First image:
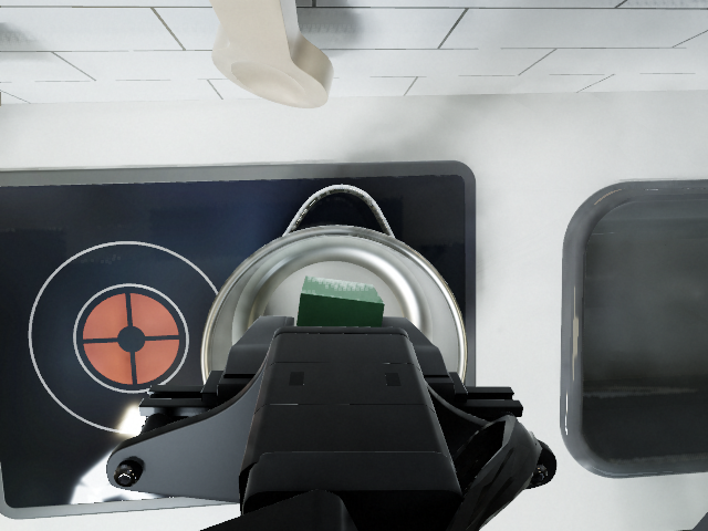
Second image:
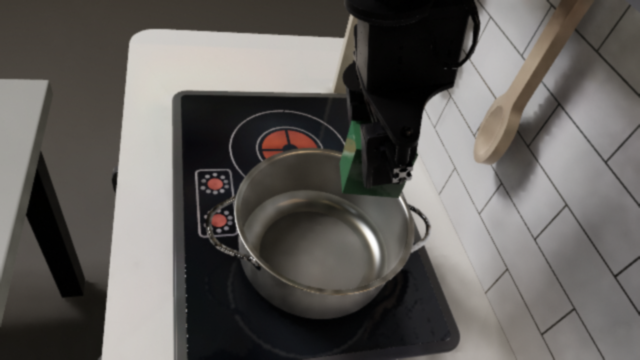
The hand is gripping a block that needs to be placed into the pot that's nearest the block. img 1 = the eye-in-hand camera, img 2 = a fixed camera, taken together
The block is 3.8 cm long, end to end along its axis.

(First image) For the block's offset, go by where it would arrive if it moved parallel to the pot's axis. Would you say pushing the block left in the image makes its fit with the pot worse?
Yes
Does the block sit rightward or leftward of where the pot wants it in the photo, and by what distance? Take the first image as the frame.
Leftward, 2.6 mm
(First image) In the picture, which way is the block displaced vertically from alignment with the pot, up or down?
Up
